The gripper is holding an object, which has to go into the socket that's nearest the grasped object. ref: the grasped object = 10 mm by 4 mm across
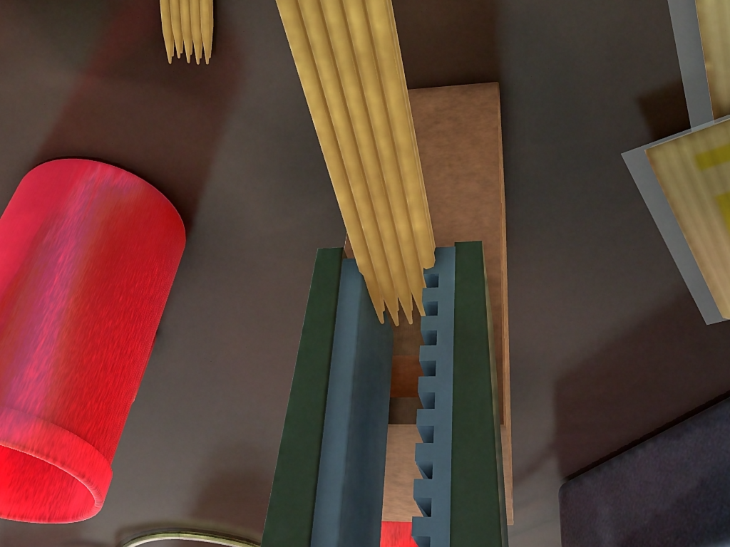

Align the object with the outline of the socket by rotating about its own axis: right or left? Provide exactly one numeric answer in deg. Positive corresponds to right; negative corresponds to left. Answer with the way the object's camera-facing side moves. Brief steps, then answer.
Across its leading end, its midline runs from (381, 320) to (442, 317)
Matched to the socket, that would run from (381, 320) to (442, 318)
So it's rolled about 1° right
=> -1
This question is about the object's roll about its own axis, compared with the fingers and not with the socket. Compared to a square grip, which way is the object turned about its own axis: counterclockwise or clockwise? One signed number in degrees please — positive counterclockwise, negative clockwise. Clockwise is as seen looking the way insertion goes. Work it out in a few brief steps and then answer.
Across its leading end, its midline runs from (381, 320) to (442, 317)
Square in the fingers, that would run from (381, 319) to (442, 318)
So it's rolled about 1° counterclockwise
=> +1
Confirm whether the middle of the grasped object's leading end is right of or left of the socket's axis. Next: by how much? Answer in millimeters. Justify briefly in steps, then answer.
Leading end at (411, 319), socket at (399, 376)
Gap along the axis ≈ 13.9 mm
Pushed straight in, it lands at (423, 370)
Its miss has a component of 24.5 px right
Scale that way ≈ 6.37 px/mm
Offset = 24.5 / 6.37 = 3.8 mm
=> right, 3.8 mm
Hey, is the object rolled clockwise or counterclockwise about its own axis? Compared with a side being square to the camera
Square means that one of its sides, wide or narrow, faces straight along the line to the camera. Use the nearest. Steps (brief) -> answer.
Across its leading end, its midline runs from (381, 320) to (442, 317)
Square to the camera, that would run from (382, 326) to (441, 312)
So it's rolled about 14° clockwise
=> clockwise
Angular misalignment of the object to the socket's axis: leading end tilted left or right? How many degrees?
right, 1°
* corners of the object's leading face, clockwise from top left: (382, 312), (442, 310), (442, 325), (381, 328)
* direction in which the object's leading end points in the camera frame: [0.19, 0.63, 0.76]
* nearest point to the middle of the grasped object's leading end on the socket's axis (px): (385, 325)
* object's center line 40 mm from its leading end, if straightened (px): (360, 91)
